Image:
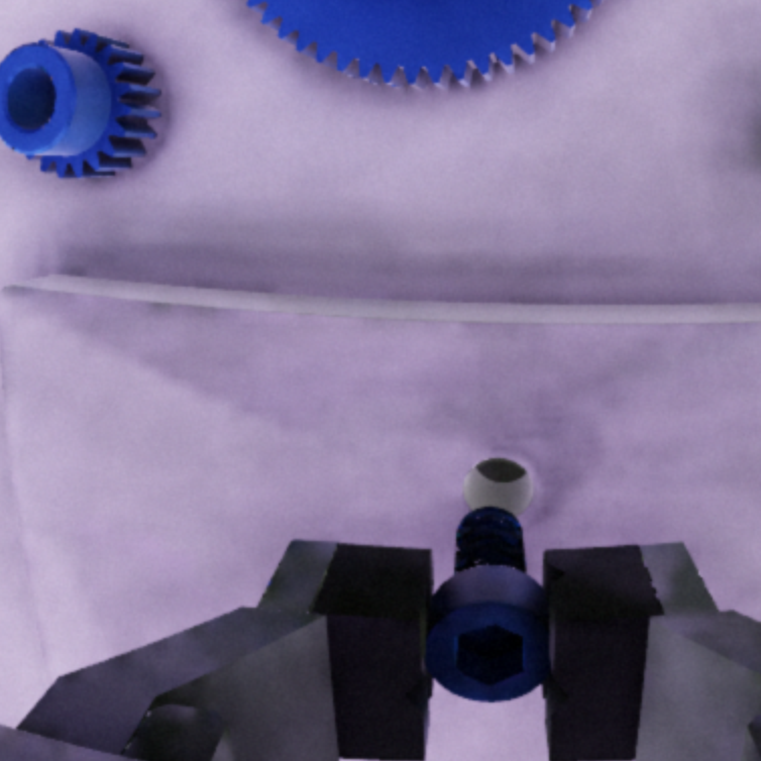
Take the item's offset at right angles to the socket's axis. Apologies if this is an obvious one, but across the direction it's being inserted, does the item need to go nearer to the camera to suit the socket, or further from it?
nearer
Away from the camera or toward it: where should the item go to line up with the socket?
Toward it
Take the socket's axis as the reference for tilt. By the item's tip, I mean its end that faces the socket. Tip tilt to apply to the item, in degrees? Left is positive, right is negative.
-3°
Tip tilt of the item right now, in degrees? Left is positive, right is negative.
+3°
